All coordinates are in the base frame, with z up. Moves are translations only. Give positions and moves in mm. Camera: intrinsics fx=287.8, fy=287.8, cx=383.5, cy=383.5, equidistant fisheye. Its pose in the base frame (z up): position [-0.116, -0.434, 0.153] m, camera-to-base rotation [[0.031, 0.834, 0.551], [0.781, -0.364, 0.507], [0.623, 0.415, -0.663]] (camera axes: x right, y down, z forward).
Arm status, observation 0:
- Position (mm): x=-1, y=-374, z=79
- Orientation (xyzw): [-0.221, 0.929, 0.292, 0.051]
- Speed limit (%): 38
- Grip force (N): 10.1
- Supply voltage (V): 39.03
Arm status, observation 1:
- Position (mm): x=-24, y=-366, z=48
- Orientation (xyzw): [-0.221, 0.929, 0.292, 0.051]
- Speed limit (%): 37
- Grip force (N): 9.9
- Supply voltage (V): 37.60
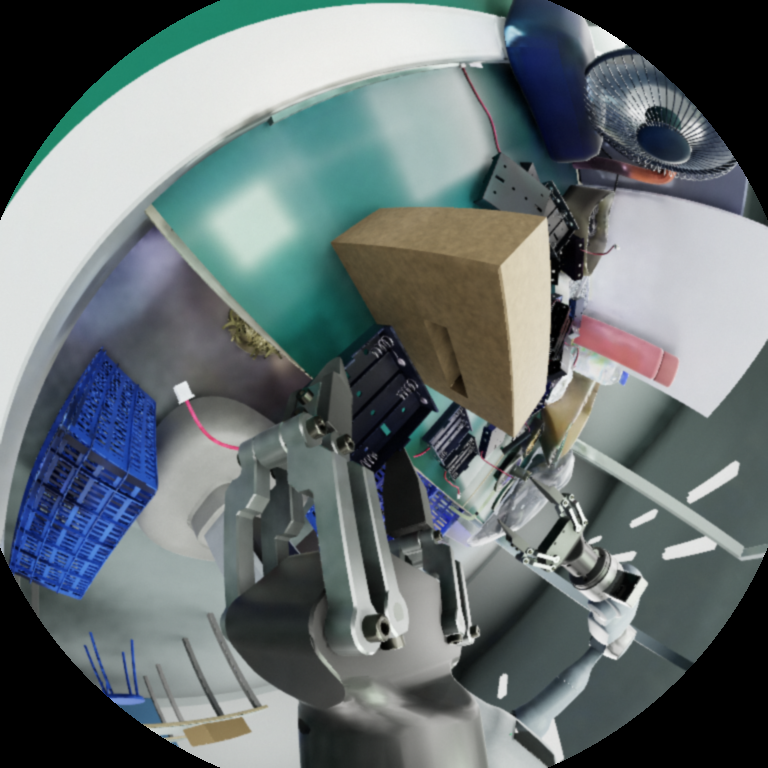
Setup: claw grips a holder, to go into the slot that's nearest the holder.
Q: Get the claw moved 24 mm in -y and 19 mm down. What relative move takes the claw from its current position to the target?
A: x=0, y=-24, z=-19
